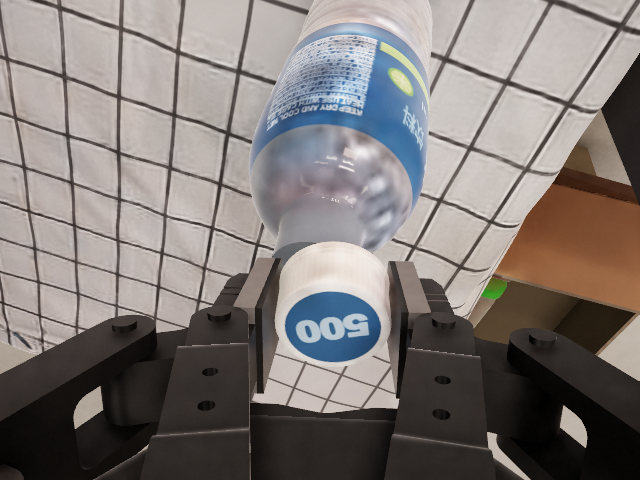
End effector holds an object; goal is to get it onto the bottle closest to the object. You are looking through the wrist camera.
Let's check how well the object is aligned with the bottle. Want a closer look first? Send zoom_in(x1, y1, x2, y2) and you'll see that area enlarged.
zoom_in(200, 150, 450, 400)
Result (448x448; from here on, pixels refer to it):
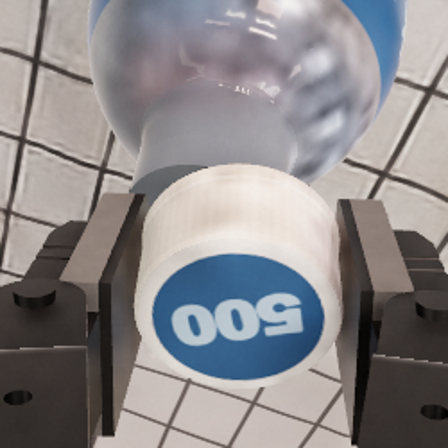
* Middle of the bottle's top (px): (199, 220)
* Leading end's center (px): (240, 244)
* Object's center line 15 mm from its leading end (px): (238, 310)
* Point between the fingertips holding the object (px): (240, 268)
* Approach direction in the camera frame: [0.16, -0.68, 0.72]
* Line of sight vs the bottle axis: 48°
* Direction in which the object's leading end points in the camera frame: [0.04, -0.56, 0.82]
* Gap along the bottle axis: 6.1 mm
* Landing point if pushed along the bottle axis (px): (245, 217)
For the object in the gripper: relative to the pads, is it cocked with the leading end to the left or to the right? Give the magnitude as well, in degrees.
0°
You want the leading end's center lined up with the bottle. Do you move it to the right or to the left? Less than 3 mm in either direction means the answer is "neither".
Left
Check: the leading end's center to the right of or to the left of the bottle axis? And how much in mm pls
Right, 7.3 mm
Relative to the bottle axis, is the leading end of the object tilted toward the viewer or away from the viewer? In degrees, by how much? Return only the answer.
Away, 10°
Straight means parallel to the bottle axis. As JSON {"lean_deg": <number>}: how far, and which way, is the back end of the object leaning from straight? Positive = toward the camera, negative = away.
{"lean_deg": 10}
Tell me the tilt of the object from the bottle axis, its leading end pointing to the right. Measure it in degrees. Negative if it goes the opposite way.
-5
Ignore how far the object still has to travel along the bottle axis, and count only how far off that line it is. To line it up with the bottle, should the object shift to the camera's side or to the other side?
the other side
